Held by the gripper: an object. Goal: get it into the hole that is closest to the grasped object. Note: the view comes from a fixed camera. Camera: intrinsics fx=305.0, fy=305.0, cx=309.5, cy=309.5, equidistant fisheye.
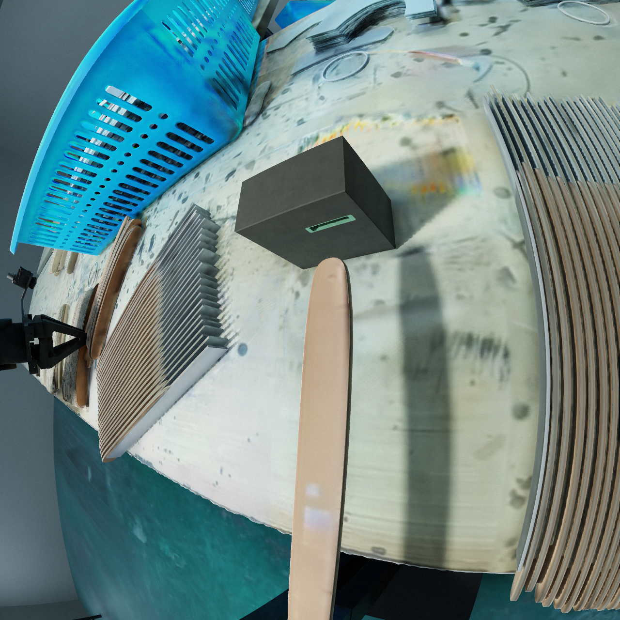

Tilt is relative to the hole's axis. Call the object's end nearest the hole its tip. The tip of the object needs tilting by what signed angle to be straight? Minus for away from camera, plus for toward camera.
+3°
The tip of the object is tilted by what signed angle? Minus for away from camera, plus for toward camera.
-3°
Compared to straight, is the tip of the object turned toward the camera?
No
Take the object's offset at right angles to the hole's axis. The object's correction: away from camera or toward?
Toward the camera.
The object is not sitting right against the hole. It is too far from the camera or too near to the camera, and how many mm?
Too far from the camera, by 2 mm.
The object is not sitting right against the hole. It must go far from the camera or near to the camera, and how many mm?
Near to the camera, by 2 mm.
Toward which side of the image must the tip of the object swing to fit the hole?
Left
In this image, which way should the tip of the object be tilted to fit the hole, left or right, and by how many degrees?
Left, 2 degrees
